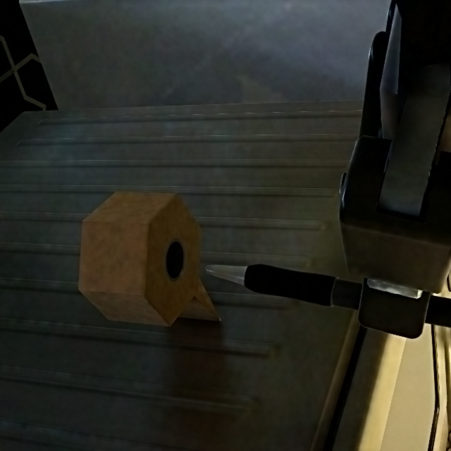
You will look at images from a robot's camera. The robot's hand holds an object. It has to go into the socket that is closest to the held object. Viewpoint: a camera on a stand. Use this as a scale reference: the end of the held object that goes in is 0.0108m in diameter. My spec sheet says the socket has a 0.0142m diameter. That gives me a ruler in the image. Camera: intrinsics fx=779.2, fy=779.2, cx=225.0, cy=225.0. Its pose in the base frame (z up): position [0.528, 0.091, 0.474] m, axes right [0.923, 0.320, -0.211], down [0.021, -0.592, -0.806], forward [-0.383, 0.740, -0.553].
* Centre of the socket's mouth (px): (175, 259)
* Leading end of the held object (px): (206, 268)
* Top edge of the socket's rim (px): (176, 241)
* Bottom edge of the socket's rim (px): (173, 278)
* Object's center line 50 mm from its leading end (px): (339, 292)
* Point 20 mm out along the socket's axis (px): (222, 263)

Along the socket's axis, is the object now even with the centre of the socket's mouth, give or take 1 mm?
No
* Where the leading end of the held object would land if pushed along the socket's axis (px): (170, 266)
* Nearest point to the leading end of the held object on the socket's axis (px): (210, 262)

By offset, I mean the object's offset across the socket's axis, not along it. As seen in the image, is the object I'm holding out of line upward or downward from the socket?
downward

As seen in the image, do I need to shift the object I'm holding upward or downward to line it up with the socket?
upward

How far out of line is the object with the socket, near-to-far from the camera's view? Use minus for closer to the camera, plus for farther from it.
-3.3 mm

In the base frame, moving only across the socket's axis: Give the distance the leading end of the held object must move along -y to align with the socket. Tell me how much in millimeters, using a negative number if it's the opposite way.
-4.2

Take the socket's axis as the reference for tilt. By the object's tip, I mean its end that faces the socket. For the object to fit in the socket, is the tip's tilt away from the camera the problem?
No

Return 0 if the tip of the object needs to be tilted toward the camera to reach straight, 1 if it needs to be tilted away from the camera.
1

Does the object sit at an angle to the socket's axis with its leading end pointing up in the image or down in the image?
Up

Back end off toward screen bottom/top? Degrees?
Toward screen bottom, 6°

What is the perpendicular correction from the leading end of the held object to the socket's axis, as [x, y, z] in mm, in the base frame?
[0.1, 4.2, -0.3]

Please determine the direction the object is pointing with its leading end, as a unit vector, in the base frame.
[-0.99, 0.02, 0.15]

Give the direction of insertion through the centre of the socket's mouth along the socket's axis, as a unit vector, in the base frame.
[-1.00, 0.03, 0.00]
